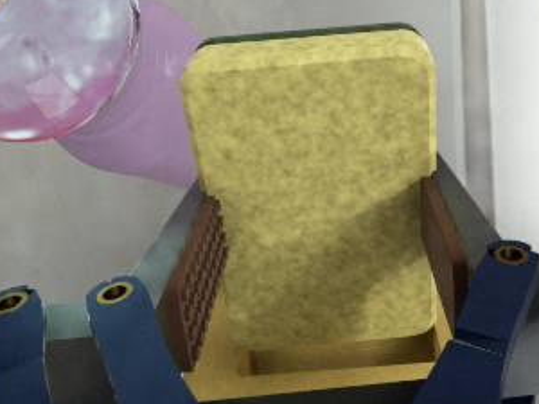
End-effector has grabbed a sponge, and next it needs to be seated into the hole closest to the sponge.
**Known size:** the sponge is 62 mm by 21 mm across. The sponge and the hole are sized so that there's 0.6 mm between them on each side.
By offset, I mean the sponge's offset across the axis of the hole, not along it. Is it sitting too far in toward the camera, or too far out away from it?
Too far out away from it
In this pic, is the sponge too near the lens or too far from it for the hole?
Too far
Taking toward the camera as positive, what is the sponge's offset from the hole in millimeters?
-2.2 mm
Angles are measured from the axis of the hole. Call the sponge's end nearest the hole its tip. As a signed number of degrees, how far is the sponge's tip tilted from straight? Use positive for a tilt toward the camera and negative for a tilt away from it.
-12.1°
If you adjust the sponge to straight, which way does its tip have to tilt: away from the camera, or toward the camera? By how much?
Toward the camera, 12.1 degrees
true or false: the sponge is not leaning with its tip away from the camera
false
